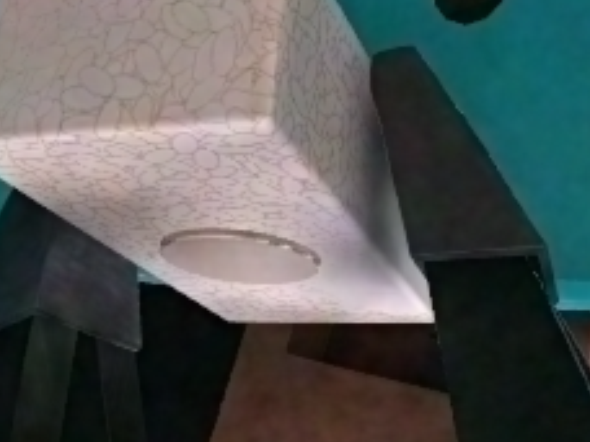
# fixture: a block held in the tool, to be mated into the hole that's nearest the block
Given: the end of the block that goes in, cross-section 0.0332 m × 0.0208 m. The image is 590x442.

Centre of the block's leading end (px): [334, 257]
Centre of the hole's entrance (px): [390, 316]
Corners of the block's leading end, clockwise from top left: [241, 197], [444, 190], [438, 324], [226, 322]
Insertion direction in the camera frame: [0.33, 0.33, 0.88]
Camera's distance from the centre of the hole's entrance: 16.7 cm
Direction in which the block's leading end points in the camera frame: [0.33, 0.33, 0.88]
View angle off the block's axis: 25.0 degrees
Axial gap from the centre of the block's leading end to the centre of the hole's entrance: 23.8 mm
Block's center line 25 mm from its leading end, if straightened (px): [275, 200]
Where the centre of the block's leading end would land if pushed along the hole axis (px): [375, 298]

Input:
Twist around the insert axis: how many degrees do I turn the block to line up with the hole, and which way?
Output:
12.3°, clockwise

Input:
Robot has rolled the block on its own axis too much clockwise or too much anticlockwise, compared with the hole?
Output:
anticlockwise

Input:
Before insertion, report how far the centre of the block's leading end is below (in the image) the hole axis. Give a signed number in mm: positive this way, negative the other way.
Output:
-3.5

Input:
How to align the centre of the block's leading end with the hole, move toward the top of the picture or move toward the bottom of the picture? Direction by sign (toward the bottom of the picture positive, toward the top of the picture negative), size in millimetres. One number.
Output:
3.5

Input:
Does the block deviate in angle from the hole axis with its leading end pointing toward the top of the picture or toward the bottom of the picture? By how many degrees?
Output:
Down, 0.2 degrees

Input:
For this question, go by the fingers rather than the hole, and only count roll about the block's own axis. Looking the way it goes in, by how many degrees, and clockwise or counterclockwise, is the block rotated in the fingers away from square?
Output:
It's rotated 9.4° clockwise away from square.

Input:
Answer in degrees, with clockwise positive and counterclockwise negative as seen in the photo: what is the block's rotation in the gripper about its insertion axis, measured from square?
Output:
+9.4°

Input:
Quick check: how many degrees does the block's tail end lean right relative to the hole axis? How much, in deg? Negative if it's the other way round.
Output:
0.3
